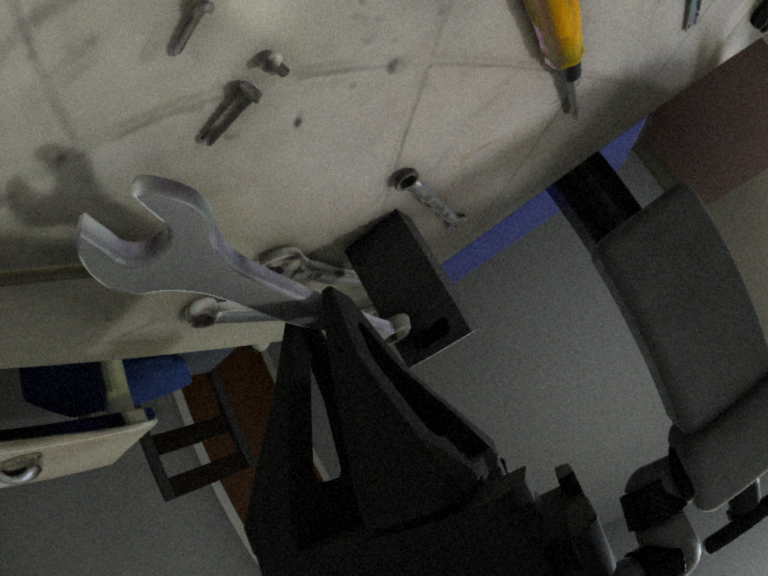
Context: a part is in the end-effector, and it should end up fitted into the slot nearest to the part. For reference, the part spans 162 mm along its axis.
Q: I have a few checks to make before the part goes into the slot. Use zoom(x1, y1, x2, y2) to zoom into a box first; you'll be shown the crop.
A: zoom(300, 250, 450, 400)
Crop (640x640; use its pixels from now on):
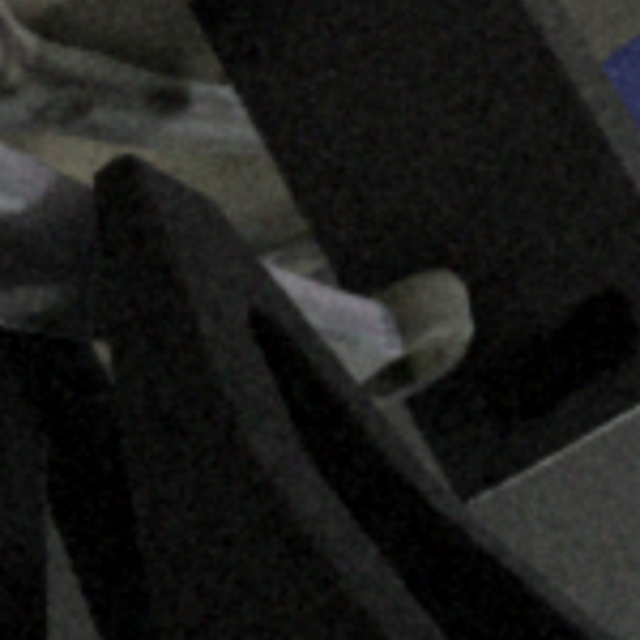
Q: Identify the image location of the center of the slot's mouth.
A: (555, 359)
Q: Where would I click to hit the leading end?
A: (419, 360)
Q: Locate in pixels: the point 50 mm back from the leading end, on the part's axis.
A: (241, 290)
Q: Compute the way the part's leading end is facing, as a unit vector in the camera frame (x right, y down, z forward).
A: [0.40, 0.27, 0.88]
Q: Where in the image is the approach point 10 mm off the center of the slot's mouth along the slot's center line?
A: (530, 367)
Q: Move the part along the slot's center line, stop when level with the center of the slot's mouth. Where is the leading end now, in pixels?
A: (439, 355)
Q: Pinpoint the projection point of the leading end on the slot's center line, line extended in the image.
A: (538, 364)
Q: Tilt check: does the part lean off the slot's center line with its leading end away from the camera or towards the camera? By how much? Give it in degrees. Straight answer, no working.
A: away, 6°
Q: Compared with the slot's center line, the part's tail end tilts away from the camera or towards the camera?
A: towards
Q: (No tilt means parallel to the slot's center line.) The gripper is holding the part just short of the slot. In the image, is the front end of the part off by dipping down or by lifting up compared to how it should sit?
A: down
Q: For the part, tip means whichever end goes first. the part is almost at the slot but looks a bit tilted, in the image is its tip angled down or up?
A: its tip is angled down.
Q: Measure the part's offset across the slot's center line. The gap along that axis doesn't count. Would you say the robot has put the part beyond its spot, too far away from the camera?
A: Yes
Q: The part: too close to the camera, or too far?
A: Too far
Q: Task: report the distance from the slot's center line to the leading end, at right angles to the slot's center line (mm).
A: 17 mm
